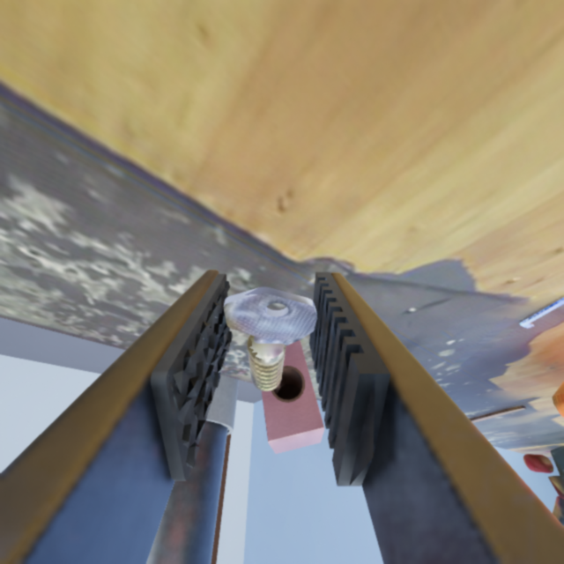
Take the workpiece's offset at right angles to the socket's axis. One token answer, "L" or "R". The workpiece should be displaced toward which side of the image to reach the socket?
R

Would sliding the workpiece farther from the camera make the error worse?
No

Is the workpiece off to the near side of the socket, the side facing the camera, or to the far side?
near

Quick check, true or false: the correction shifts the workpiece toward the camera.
False

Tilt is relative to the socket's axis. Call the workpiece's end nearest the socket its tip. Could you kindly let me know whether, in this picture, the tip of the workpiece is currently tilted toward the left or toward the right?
The tip is tilted toward the left.

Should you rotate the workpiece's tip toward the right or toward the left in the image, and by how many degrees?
Toward the right, 7°

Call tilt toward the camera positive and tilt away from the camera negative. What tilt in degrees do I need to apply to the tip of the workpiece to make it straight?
+2°

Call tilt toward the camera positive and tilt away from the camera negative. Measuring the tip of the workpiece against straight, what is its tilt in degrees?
-2°

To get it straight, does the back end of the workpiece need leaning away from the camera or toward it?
Away from the camera
